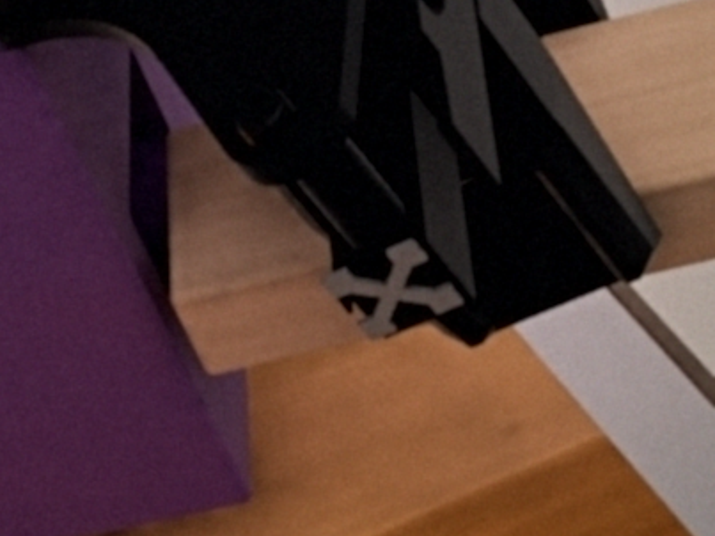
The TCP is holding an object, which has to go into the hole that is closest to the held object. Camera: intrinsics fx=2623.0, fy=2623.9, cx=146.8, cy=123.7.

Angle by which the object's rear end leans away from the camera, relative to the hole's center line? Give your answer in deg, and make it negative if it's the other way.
1

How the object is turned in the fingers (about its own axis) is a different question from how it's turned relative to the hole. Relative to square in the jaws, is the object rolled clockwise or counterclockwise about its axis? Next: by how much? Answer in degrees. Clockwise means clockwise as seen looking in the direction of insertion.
Counterclockwise, 1°

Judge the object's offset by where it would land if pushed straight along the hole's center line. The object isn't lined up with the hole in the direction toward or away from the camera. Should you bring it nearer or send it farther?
Farther

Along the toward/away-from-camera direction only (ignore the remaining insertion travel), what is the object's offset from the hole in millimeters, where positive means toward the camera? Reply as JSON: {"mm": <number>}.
{"mm": 7}
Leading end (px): [185, 251]
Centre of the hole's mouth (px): [151, 171]
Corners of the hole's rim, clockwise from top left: [129, 43], [171, 132], [174, 304], [129, 216]
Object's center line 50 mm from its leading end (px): [589, 154]
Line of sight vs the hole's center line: 77°
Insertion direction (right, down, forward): [-0.95, 0.24, 0.23]
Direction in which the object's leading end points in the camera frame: [-0.95, 0.24, 0.22]

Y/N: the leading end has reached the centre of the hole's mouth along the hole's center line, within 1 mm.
No
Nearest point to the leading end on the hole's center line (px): [177, 165]
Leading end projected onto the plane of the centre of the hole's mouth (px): [158, 258]
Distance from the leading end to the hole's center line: 13 mm
